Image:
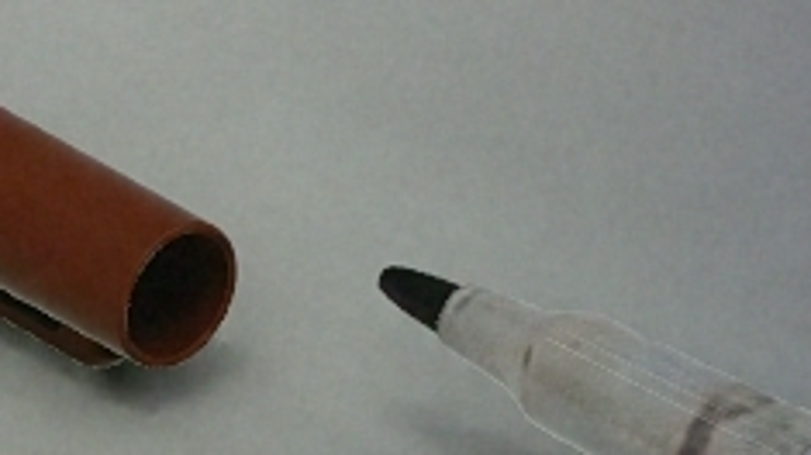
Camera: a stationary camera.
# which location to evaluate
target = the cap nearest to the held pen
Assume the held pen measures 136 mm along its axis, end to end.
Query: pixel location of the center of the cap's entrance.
(180, 297)
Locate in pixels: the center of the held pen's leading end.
(382, 275)
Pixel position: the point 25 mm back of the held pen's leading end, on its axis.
(672, 424)
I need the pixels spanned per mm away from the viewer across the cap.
9.5
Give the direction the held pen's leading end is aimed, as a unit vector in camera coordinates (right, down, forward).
[-0.62, -0.39, 0.68]
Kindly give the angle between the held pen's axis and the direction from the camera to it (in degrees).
52.5 degrees
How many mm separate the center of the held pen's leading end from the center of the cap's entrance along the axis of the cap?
13 mm
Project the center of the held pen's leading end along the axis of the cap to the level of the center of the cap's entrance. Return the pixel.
(253, 208)
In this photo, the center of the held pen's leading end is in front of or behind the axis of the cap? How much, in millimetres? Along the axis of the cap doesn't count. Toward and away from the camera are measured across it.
Behind, 2 mm
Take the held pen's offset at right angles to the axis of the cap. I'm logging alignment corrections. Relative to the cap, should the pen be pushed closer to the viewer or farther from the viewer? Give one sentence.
It should be pushed closer to the viewer.
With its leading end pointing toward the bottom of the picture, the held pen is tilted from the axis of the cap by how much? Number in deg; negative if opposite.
+0.3
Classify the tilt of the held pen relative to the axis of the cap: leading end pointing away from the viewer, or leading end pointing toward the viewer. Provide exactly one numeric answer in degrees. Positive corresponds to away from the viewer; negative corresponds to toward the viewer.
-0.3
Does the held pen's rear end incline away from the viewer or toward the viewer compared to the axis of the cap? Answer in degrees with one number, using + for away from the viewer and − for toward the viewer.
+0.3
